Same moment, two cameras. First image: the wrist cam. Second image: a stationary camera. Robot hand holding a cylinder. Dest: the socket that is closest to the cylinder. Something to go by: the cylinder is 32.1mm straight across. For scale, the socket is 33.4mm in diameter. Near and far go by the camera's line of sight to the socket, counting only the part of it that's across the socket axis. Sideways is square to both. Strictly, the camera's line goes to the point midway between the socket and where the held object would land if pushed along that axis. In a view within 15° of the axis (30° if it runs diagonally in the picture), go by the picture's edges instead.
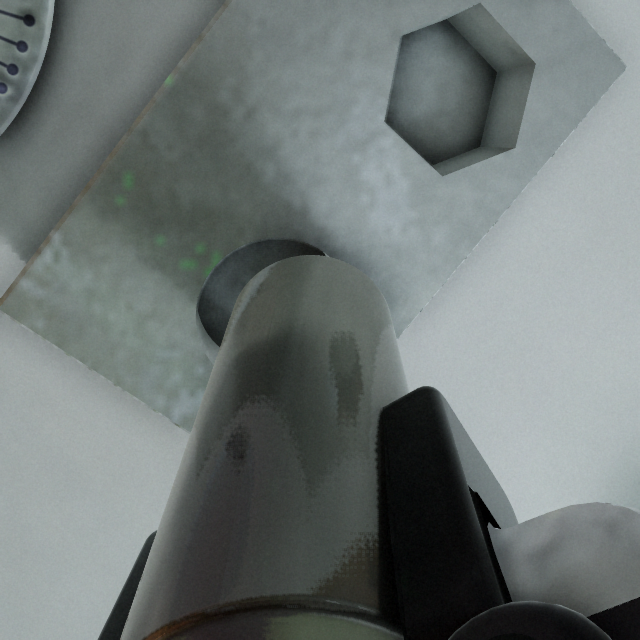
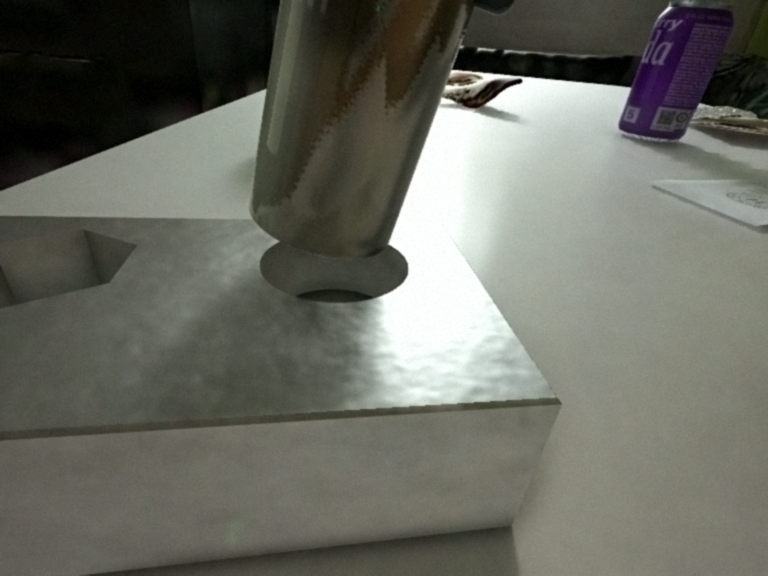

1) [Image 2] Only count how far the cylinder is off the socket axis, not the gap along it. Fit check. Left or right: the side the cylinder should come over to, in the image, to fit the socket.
Right

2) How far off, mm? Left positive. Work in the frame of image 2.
3.4 mm

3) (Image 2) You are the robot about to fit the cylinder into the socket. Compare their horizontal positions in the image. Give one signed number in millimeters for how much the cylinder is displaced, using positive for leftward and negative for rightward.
+3.4 mm

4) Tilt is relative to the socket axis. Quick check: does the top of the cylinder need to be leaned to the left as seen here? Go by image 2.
Yes.

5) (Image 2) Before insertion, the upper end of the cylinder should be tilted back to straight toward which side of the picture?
Left

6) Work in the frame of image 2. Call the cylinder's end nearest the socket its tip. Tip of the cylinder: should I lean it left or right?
Right.

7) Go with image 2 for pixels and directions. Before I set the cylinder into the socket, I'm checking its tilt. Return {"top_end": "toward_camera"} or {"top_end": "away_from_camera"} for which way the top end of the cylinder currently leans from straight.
{"top_end": "toward_camera"}

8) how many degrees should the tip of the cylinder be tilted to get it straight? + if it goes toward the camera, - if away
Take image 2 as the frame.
+3°

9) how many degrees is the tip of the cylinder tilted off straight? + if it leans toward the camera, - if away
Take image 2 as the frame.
-3°

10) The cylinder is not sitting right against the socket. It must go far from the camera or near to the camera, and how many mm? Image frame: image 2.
Near to the camera, by 5.1 mm.
